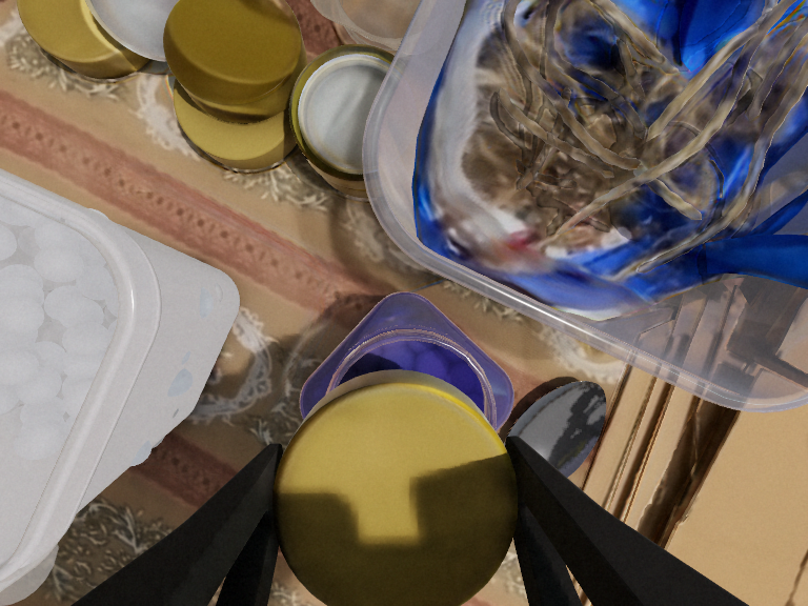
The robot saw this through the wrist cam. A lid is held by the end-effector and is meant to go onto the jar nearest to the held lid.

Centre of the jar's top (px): [410, 421]
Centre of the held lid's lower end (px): [395, 475]
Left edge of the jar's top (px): [323, 427]
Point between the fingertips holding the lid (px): [395, 457]
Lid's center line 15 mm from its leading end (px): [396, 505]
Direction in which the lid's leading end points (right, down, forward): [-0.02, -0.04, 1.00]
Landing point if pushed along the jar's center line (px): [395, 455]
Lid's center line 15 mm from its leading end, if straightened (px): [396, 504]
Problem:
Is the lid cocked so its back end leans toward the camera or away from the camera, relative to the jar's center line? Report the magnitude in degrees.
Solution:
Away, 1°
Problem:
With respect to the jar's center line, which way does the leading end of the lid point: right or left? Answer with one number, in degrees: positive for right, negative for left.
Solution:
0
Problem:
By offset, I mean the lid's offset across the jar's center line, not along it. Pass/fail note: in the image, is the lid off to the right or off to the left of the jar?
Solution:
Off to the left
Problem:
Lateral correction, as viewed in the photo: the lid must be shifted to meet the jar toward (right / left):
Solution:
Right
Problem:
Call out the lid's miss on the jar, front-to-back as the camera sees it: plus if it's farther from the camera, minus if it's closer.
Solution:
+10.0 mm
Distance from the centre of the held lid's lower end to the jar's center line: 11.3 mm
